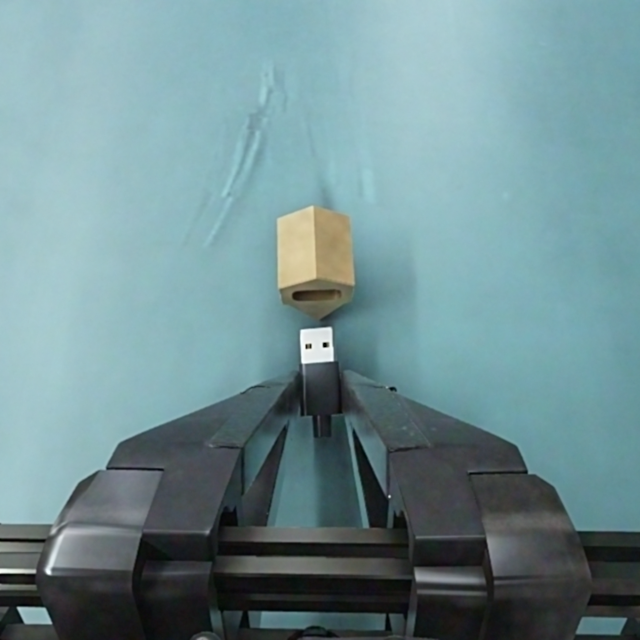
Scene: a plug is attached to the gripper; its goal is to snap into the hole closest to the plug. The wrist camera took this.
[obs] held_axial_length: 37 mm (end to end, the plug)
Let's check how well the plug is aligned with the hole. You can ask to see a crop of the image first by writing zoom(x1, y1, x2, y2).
zoom(210, 260, 430, 480)
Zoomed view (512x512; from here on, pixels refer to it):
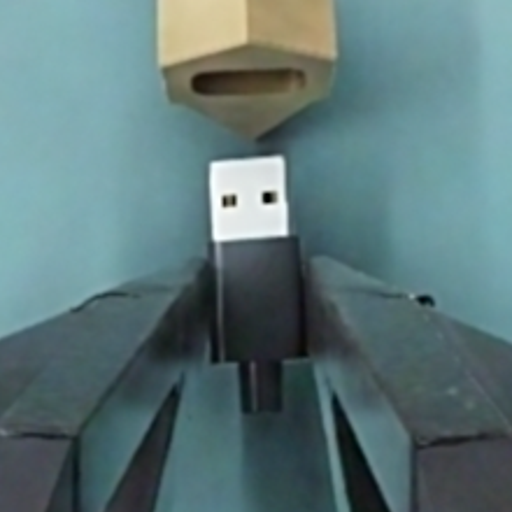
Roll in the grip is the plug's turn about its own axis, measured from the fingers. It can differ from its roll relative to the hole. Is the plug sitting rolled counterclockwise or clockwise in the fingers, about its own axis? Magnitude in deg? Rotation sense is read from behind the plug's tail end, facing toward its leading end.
Counterclockwise, 9°
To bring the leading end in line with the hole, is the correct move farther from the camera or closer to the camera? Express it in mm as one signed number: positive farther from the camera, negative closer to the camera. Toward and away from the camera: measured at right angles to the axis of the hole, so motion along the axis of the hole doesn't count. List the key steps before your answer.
Leading end at [250, 163], hole at [248, 82]
Gap along the axis ≈ 9.9 mm
Pushed straight in, it lands at [247, 102]
Its miss has a component of 19.6 px farther from the camera
Scale that way ≈ 2.44 px/mm
Offset = 19.6 / 2.44 = 8.0 mm
=> -8.0
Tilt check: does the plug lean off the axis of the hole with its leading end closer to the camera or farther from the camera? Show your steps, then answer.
If it were straight, the plug would be seen about 72° from end-on
It's seen about 77° from end-on
Its tail end leans 77 - 72 = 5° farther from the camera, so its leading end points closer to the camera
=> Closer
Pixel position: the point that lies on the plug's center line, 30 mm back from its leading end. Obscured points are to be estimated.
[260, 363]
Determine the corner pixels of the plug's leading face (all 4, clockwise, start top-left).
[208, 163], [286, 156], [291, 162], [214, 169]
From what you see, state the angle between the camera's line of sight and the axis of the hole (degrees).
68°
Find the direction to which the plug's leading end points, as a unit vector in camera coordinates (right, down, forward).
[-0.05, -0.97, 0.24]
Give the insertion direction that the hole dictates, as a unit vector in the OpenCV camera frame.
[-0.04, -0.94, 0.33]
